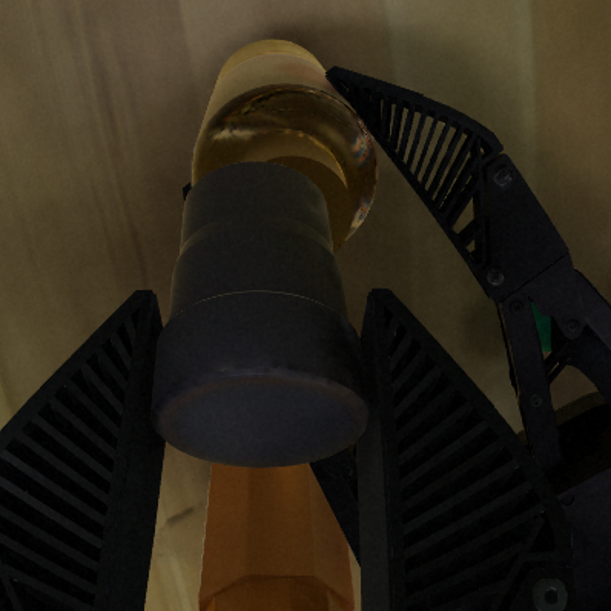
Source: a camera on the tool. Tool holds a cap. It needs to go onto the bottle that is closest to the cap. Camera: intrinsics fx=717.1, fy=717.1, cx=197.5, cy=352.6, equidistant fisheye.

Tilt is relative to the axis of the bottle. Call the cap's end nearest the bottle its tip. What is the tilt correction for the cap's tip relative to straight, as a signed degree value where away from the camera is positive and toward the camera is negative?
+28°

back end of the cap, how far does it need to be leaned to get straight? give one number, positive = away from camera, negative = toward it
-28°

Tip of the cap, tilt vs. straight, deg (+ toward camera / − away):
28°

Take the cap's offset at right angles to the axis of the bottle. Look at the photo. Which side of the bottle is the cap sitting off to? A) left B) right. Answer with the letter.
A

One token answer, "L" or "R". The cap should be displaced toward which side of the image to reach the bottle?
R

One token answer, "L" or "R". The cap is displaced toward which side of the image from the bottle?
L

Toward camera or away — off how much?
4.6 mm toward the camera.

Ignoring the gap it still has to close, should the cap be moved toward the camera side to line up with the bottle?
No

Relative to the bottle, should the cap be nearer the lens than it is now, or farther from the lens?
Farther
